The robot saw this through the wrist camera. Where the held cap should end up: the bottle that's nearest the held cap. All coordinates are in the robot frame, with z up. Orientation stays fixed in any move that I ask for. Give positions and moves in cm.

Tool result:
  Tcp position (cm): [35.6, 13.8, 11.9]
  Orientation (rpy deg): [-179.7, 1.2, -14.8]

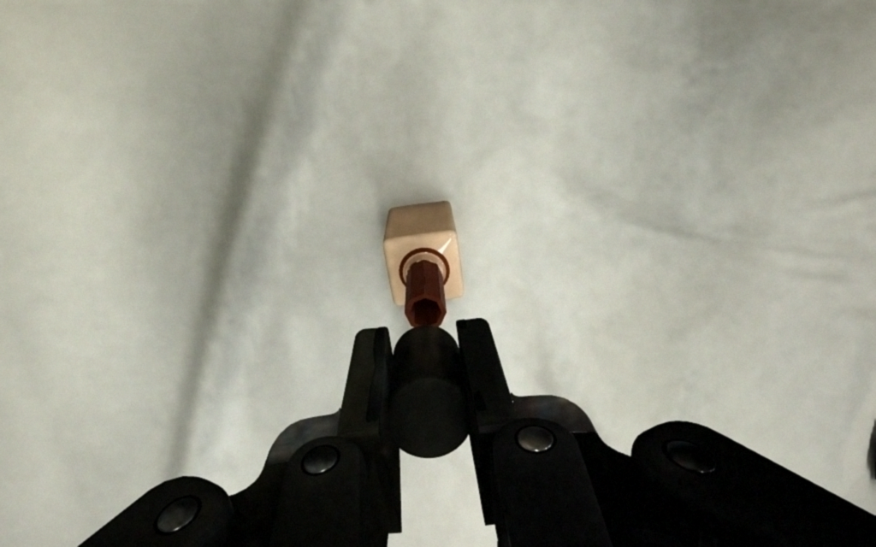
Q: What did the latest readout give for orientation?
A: [-179.7, 1.2, -14.8]

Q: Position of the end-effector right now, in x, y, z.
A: [35.6, 13.8, 11.9]
